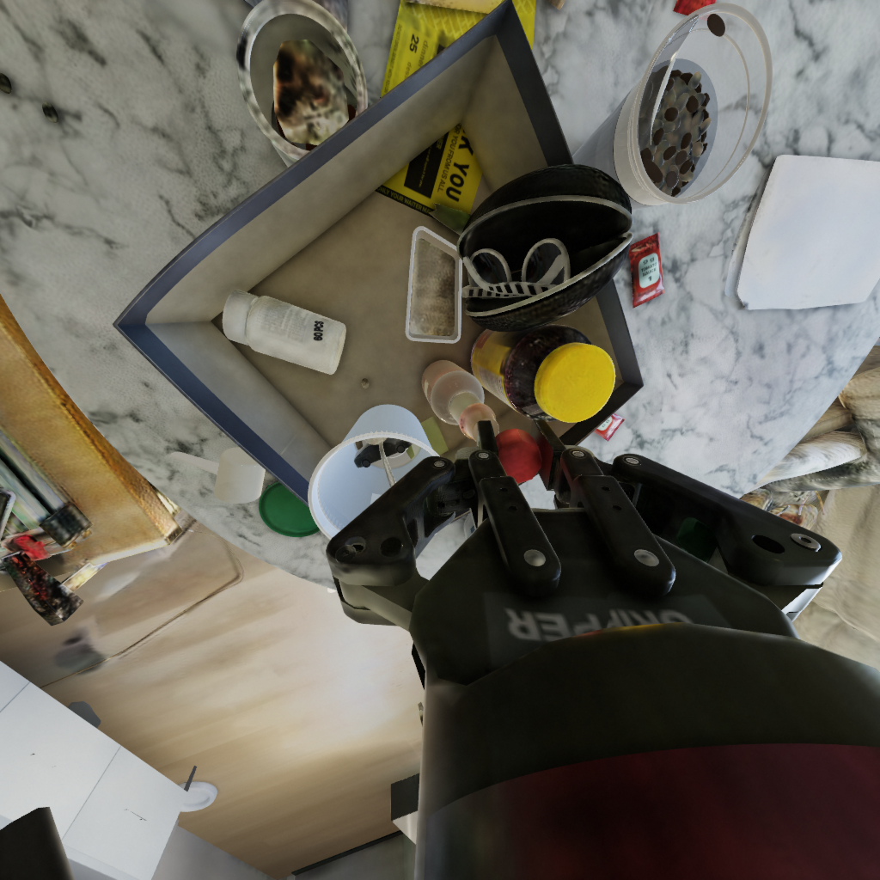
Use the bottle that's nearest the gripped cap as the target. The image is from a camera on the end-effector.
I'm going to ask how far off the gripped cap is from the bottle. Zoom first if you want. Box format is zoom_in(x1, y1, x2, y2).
zoom_in(450, 380, 560, 490)
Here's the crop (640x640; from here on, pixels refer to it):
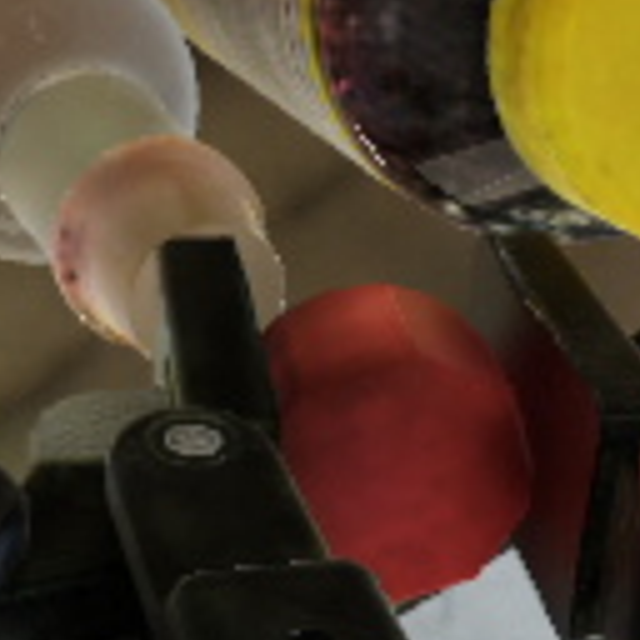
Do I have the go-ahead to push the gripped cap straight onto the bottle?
No. Tilt the gripped cap's rear end 10° right and 5° up in the image, pivoting on its leading end. Shift the gripped cap 2.9 mm left and 3.1 mm down in the image. Then guide it straight on.
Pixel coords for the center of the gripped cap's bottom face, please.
[359, 405]
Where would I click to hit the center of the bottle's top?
[207, 300]
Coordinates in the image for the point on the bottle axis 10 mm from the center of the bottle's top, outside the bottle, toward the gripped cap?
[235, 332]
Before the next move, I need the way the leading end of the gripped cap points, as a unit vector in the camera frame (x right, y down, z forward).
[0.03, -0.45, 0.89]
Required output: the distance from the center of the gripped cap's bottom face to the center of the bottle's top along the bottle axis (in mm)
37.1
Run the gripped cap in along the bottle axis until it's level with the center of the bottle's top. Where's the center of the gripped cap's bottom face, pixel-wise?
[234, 272]
